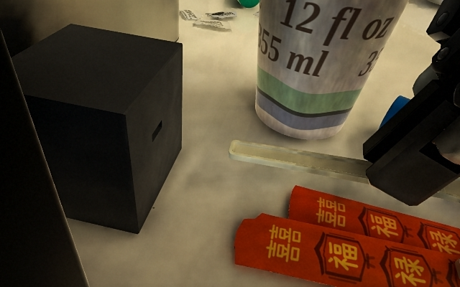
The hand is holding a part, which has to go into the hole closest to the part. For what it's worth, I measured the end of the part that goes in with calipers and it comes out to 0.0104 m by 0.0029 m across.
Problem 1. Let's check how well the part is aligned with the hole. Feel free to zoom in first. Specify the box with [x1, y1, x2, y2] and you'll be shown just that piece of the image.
[110, 47, 350, 287]
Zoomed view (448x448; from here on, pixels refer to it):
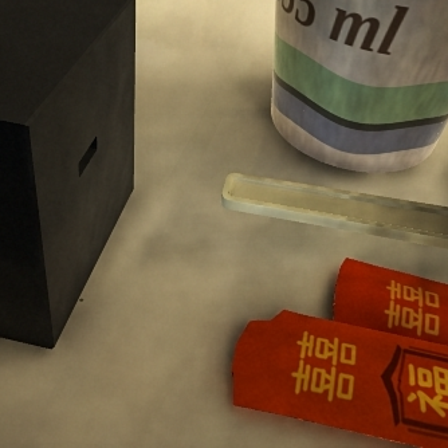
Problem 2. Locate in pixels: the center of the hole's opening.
[88, 156]
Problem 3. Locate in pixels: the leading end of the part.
[223, 189]
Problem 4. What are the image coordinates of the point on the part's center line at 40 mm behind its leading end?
[406, 220]
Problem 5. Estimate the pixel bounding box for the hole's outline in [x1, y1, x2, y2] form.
[78, 134, 97, 178]
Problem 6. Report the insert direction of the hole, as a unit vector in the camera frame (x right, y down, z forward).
[-0.98, -0.20, 0.09]
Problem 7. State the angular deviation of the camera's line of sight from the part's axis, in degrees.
86 degrees
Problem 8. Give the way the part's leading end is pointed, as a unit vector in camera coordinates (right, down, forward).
[-0.98, -0.17, 0.08]
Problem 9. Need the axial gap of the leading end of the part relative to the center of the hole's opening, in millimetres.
32 mm
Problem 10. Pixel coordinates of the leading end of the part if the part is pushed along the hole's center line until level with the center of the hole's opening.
[85, 161]
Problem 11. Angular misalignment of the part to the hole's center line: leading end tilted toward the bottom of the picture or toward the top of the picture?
down
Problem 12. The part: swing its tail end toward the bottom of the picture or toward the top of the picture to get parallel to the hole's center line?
down
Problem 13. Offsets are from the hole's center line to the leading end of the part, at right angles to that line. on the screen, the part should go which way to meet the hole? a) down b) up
b
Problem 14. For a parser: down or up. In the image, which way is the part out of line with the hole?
down
